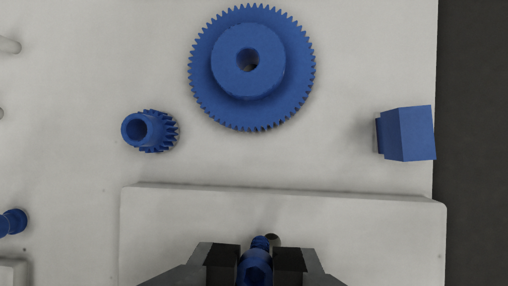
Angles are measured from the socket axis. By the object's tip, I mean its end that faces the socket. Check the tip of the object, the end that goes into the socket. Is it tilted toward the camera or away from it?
Away from it
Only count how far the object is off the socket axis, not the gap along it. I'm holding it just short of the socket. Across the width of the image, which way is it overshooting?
To the left.
